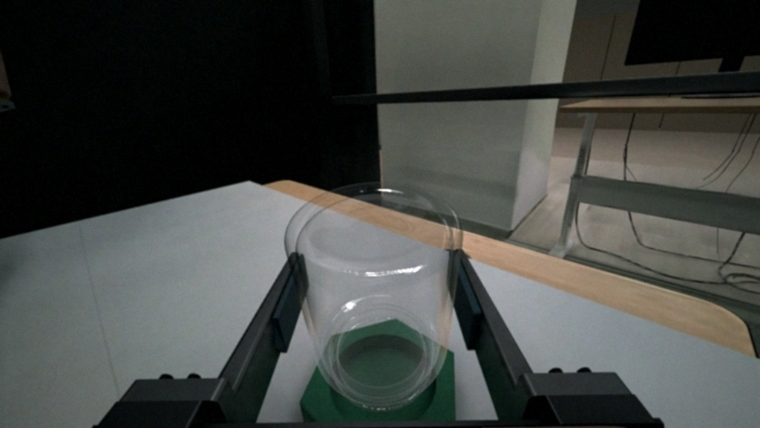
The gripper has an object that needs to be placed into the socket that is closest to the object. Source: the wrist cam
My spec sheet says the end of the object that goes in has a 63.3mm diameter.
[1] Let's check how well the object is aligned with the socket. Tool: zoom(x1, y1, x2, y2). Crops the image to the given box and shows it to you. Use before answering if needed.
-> zoom(250, 68, 610, 428)
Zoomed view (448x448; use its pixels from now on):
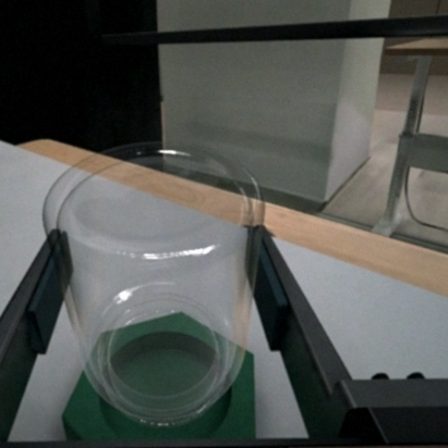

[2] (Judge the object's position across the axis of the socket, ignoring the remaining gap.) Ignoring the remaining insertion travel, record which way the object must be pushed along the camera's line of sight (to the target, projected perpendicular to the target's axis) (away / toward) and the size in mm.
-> Toward, 5 mm

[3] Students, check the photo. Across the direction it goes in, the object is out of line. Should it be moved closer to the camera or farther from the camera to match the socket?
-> Closer

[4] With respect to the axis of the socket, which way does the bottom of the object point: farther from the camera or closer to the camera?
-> farther

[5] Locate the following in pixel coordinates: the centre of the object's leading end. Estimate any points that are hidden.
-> [163, 360]

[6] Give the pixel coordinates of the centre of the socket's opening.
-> [164, 382]

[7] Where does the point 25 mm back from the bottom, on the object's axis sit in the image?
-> [162, 328]

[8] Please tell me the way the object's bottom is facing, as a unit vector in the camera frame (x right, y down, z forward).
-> [0.04, 0.85, 0.53]

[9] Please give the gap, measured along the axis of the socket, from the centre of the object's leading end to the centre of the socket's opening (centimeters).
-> 0.9

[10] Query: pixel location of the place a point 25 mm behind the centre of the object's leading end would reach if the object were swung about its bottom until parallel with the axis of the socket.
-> [161, 320]

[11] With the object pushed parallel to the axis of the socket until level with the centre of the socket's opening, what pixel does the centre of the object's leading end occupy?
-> [164, 373]
